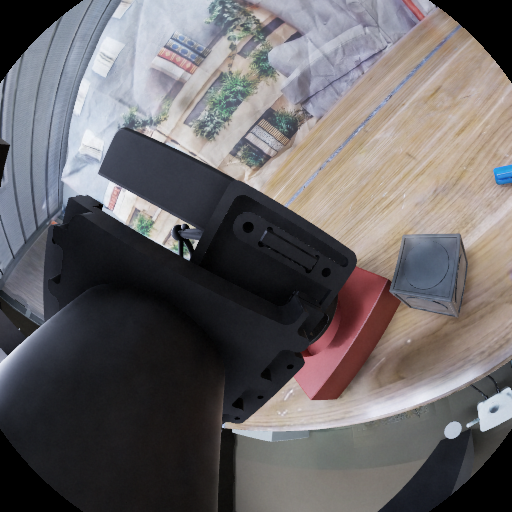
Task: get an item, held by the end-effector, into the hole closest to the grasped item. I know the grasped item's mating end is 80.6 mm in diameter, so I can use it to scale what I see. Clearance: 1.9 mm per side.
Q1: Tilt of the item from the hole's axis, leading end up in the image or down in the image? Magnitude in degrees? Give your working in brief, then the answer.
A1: Leading end at (308,308)
50 mm back along its center line: (265,289)
If it were straight, that would be at (267,291)
The difference has a component of 1.0 px up in the image
At about 1.18 px/mm, that's 1.0 / 1.18 = 0.8 mm
Its rear end leans asin(0.8 / 50) = 1° that way, so its leading end points down in the image
=> 1° down

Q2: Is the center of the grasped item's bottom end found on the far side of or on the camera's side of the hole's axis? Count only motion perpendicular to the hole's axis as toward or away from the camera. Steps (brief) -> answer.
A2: Leading end at (308,308), hole at (310,319)
Gap along the axis ≈ 29.7 mm
Pushed straight in, it lands at (327,316)
Its miss has a component of 14.7 px towards the camera
Scale that way ≈ 0.65 px/mm
Offset = 14.7 / 0.65 = 22.6 mm
=> Camera's side

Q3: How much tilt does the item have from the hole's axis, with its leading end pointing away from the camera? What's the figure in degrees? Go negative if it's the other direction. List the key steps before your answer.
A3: If it were straight, the item would be seen about 48° from end-on
It's seen about 54° from end-on
Its rear end leans 54 - 48 = 6° away from the camera, so its leading end points towards the camera
=> -6
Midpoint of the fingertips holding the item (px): (249,290)
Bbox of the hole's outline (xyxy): [285, 285, 340, 356]
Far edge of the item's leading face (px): (289,301)
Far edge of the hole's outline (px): (289,311)
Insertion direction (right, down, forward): [0.82, 0.42, 0.39]
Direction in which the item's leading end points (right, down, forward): [0.85, 0.43, 0.30]
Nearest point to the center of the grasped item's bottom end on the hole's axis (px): (291,312)
